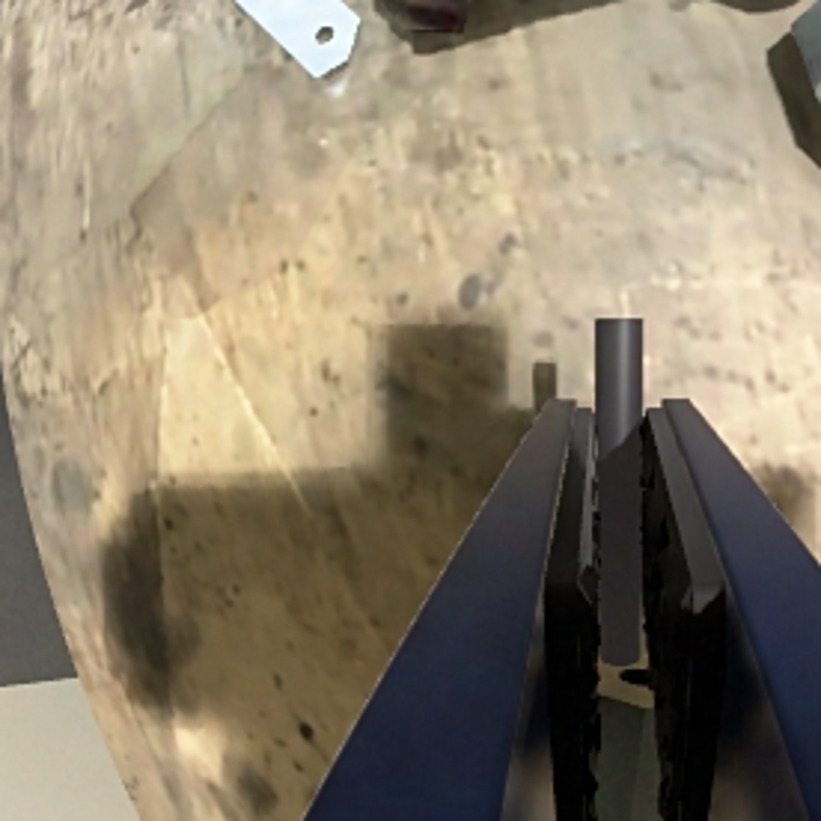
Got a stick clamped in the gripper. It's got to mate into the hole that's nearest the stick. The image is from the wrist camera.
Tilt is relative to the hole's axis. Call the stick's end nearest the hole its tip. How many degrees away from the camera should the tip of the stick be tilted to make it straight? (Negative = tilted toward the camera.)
-8°
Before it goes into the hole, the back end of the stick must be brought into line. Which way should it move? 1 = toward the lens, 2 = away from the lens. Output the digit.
2
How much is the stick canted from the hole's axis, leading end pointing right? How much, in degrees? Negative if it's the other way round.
+6
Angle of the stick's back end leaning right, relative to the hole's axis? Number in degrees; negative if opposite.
-6
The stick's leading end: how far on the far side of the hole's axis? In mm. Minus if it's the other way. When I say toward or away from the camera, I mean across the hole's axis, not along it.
-4
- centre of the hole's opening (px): x=640, y=677
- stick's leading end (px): x=619, y=656
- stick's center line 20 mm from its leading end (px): x=619, y=517
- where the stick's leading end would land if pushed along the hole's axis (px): x=616, y=686
